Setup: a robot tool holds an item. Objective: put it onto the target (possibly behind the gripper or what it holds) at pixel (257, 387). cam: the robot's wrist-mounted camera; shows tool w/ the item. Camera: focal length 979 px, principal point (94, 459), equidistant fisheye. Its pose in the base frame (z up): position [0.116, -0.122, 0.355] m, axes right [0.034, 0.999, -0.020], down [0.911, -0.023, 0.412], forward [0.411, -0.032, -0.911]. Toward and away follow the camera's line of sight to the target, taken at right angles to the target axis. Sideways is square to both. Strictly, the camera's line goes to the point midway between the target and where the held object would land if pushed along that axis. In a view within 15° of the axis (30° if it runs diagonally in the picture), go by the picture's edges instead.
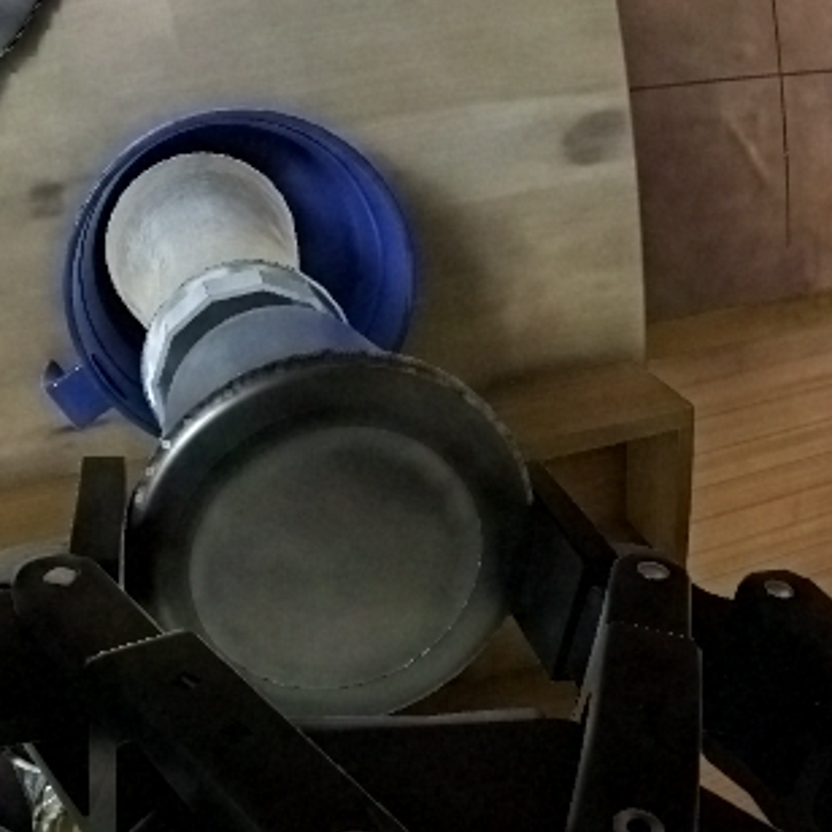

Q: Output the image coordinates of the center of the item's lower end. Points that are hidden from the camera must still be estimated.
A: (280, 418)
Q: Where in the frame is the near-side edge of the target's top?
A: (217, 291)
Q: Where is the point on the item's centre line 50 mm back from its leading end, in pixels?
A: (323, 526)
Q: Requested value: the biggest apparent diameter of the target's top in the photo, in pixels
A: 209 px
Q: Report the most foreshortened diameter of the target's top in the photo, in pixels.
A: 194 px
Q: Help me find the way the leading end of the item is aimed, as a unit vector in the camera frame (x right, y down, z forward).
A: [0.03, -0.39, 0.92]
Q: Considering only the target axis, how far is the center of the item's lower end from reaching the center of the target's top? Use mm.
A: 3 mm
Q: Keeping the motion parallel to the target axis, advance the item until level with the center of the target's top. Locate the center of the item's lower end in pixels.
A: (278, 412)
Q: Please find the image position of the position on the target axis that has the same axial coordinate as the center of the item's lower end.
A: (258, 391)
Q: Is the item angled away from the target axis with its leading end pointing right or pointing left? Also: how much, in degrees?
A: 0°
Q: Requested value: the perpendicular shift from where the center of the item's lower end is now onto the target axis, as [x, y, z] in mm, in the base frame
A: [-5.8, -4.7, 0.0]
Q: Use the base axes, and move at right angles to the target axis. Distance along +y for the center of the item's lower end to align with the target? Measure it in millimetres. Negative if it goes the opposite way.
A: -5
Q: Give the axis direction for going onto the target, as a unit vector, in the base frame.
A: [0.00, 0.00, -1.00]
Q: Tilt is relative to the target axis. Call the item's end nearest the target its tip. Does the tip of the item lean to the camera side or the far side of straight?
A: It leans to the far side, by 2°.
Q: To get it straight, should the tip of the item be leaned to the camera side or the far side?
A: Lean it 2° to the camera side.
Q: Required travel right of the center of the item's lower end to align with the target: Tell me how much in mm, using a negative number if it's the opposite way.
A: -2
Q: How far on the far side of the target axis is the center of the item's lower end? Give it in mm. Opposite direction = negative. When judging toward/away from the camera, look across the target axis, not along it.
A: 7
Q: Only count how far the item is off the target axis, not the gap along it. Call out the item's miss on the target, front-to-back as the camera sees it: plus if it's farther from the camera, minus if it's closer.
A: +7 mm
